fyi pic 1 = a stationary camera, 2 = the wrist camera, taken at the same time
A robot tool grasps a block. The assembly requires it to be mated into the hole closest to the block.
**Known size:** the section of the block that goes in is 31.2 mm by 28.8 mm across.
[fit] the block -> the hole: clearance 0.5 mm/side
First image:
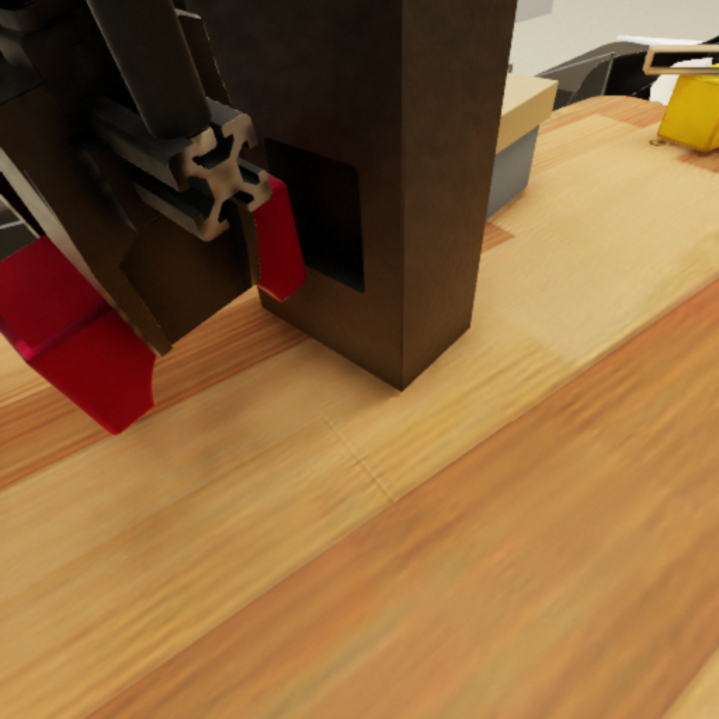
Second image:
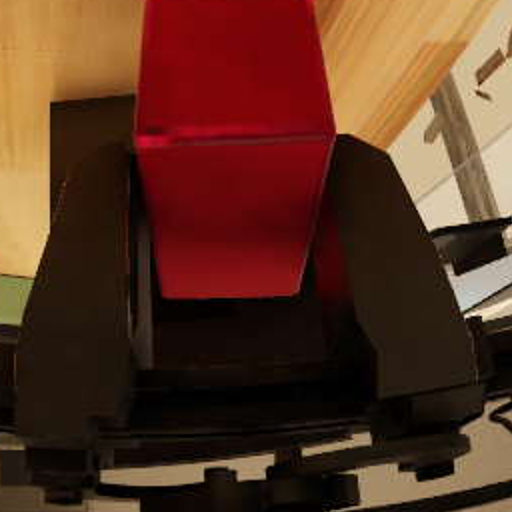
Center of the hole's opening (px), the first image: (315, 218)
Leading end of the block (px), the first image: (261, 212)
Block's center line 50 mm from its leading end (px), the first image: (86, 335)
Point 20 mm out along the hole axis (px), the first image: (251, 255)
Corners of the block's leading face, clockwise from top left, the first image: (206, 136), (287, 180), (310, 281), (241, 236)
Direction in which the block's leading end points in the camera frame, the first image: [0.67, -0.64, 0.38]
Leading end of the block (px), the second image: (228, 237)
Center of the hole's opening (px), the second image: (164, 255)
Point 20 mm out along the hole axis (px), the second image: (157, 226)
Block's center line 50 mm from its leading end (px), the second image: (231, 98)
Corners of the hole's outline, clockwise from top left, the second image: (96, 197), (220, 185), (239, 314), (103, 327)
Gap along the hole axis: 5.1 mm
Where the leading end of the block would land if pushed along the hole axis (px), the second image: (227, 243)
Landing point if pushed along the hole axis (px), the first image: (276, 204)
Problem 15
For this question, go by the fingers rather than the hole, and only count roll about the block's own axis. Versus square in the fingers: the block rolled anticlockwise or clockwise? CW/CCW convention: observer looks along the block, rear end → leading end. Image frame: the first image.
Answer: Clockwise
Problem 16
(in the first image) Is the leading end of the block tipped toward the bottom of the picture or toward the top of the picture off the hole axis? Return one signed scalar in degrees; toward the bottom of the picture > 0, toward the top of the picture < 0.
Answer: -6.3
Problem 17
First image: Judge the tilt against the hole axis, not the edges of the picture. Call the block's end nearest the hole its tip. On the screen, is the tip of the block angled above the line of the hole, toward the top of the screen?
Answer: Yes
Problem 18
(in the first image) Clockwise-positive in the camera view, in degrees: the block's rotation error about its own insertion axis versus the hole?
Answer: 6.1°
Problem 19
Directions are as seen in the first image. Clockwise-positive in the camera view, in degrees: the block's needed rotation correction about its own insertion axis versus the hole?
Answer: -6.1°
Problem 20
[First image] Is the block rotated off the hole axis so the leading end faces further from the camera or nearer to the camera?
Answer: Nearer
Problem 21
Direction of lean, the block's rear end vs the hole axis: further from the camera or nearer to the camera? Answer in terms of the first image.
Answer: Further
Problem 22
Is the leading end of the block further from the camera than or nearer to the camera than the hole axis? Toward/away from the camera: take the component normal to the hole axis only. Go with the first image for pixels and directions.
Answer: Further
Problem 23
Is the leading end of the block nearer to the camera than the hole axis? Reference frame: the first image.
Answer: No
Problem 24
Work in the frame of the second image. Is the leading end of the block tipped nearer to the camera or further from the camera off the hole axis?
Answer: Nearer
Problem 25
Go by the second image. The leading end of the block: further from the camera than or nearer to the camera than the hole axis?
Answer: Further
